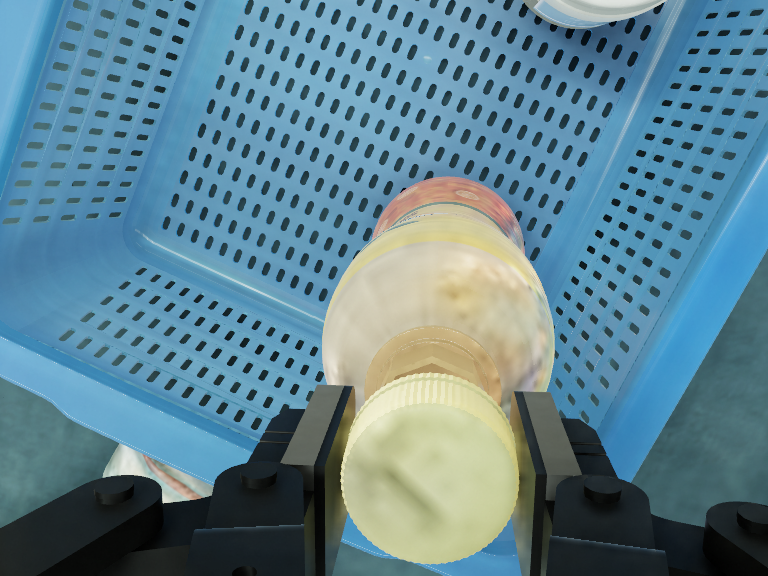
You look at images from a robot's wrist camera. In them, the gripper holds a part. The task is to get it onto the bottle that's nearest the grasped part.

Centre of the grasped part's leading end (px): (431, 452)
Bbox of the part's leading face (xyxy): [347, 372, 515, 530]
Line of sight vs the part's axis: 23 degrees
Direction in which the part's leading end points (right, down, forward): [0.07, -0.20, 0.98]
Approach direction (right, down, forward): [0.08, -0.22, 0.97]
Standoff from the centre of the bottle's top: 3.0 cm
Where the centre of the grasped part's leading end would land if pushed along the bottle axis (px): (434, 395)
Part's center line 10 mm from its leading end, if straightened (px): (429, 476)
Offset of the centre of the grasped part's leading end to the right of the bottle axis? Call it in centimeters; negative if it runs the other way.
+0.1
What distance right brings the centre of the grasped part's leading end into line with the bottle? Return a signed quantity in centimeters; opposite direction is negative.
-0.1
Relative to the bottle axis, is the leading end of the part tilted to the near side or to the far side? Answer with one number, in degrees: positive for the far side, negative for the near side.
+1
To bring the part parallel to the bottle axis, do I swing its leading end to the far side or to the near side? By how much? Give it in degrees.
1 degree to the near side
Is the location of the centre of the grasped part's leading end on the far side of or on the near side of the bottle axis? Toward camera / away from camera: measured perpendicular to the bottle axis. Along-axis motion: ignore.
Near side
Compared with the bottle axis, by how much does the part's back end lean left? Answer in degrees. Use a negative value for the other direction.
-1
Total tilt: 1 degree
